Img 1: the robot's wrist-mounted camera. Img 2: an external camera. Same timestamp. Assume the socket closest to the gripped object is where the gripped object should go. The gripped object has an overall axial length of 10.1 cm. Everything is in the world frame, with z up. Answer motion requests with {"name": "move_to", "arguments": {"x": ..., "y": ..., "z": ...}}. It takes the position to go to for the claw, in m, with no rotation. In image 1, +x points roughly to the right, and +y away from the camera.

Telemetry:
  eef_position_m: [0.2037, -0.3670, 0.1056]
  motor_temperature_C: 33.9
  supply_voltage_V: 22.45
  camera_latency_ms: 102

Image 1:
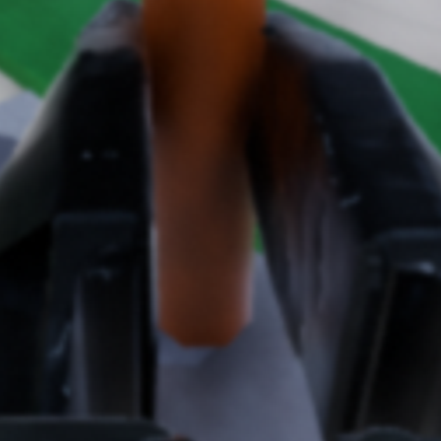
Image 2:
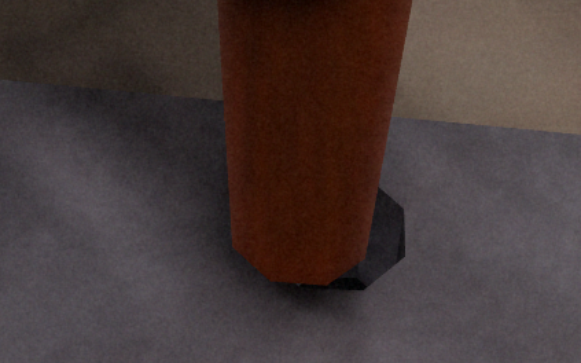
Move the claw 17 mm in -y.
{"name": "move_to", "arguments": {"x": 0.2037, "y": -0.3840, "z": 0.1056}}
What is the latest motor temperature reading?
33.9 C
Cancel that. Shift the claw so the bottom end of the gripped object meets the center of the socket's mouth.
{"name": "move_to", "arguments": {"x": 0.1989, "y": -0.3668, "z": 0.1028}}
